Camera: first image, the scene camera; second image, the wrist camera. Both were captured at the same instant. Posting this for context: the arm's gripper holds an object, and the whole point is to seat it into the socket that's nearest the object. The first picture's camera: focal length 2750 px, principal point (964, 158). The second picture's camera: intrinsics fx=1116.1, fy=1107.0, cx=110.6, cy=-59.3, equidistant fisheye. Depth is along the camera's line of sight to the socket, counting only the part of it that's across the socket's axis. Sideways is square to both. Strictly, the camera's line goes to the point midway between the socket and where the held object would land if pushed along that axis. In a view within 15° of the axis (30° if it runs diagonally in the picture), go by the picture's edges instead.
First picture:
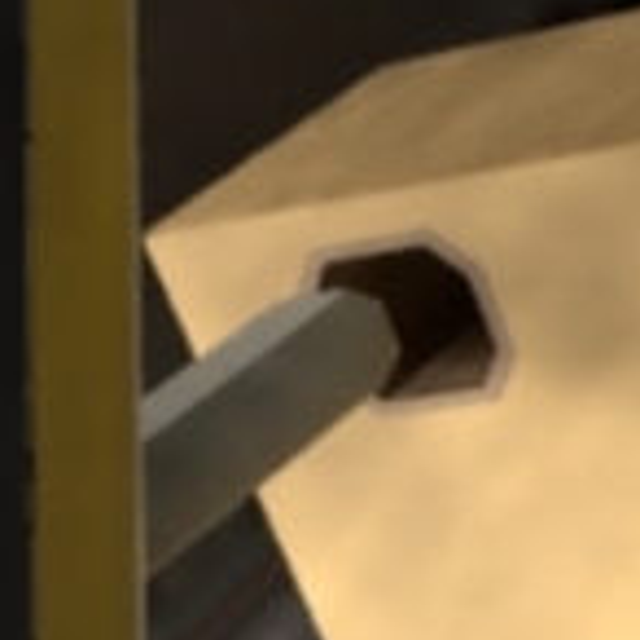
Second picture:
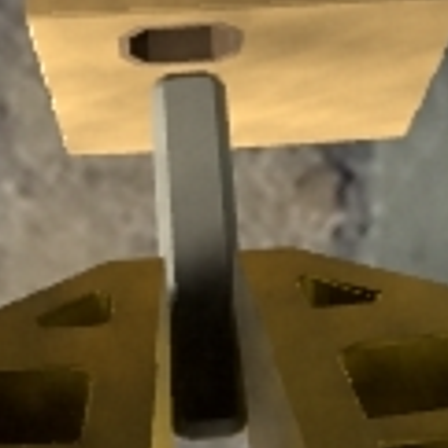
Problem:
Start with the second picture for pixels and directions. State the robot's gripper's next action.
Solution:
Shift the object 2.0 mm away from the viewer. Then slide it straight in.

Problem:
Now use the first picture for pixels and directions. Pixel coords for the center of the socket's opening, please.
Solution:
(404, 325)

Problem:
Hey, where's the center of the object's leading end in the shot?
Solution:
(348, 329)

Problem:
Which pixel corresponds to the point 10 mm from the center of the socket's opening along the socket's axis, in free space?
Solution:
(294, 418)

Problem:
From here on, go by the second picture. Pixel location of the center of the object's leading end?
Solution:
(187, 77)

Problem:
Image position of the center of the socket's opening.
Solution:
(180, 45)

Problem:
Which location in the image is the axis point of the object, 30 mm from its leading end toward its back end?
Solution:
(206, 383)

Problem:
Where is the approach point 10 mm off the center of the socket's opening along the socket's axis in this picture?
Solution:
(185, 138)

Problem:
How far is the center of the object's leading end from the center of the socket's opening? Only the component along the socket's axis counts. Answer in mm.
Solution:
4.4 mm

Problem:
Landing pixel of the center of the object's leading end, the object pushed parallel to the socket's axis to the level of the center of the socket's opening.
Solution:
(184, 36)

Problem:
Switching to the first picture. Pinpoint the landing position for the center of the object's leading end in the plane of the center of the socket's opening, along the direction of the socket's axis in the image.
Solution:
(395, 290)

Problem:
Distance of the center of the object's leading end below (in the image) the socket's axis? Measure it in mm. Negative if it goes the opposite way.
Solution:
-1.7

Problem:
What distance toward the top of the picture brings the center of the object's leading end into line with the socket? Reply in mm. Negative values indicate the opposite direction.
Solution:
-1.7
